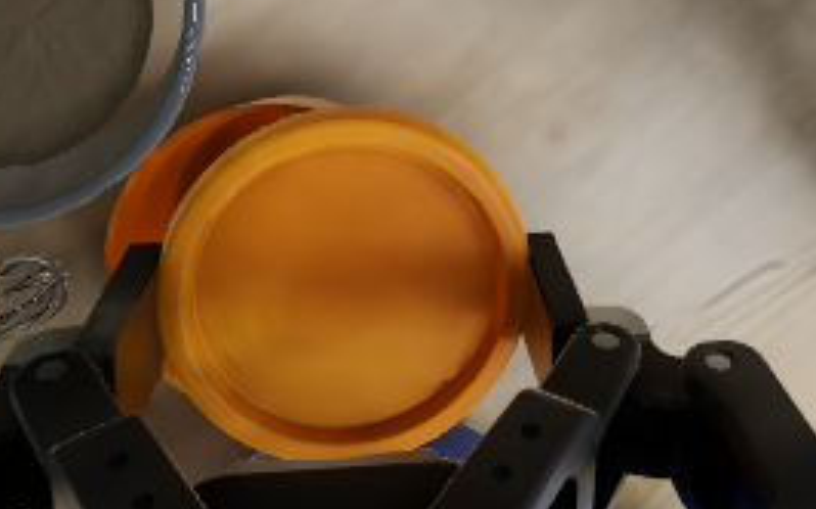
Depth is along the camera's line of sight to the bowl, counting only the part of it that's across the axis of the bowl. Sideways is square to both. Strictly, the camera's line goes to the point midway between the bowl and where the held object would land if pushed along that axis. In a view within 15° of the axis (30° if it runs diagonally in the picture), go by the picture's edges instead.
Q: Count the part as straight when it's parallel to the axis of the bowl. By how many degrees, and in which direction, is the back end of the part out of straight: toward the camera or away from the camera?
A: 2.8°, toward the camera

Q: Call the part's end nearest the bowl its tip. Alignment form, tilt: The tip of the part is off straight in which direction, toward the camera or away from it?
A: The tip is off straight by 2.8° away from the camera.

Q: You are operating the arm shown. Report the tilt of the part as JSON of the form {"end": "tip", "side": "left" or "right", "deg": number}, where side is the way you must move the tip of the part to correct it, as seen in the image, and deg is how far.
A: {"end": "tip", "side": "right", "deg": 5.4}

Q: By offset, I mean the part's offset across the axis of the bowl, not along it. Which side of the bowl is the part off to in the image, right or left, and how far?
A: Right, 17 mm

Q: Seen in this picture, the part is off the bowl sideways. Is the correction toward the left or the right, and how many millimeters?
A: Toward the left, 17 mm

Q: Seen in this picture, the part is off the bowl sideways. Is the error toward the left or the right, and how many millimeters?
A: Toward the right, 17 mm
